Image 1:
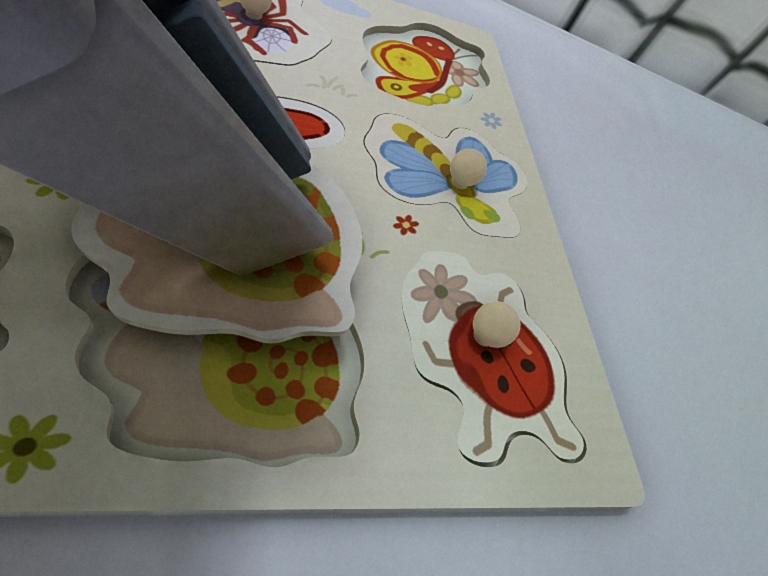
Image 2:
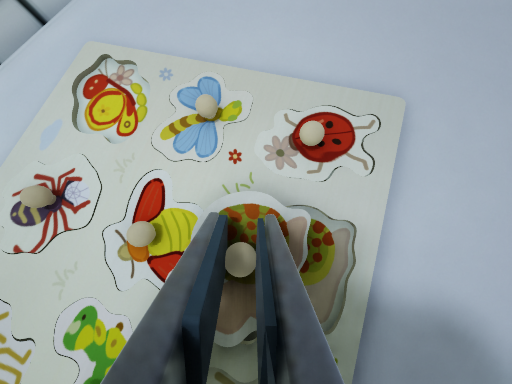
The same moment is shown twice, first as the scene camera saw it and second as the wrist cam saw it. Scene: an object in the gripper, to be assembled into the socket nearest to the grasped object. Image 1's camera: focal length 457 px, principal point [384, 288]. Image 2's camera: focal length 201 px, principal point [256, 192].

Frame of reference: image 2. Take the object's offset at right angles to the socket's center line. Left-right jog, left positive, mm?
-23 mm

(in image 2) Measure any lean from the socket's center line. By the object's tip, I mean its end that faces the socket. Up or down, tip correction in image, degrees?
Down 7°

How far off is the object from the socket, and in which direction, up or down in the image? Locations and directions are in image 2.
3 mm up

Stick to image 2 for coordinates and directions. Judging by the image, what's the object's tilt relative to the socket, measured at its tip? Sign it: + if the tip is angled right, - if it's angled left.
-9°

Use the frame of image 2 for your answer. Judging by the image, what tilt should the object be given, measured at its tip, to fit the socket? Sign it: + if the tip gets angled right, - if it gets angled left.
9°
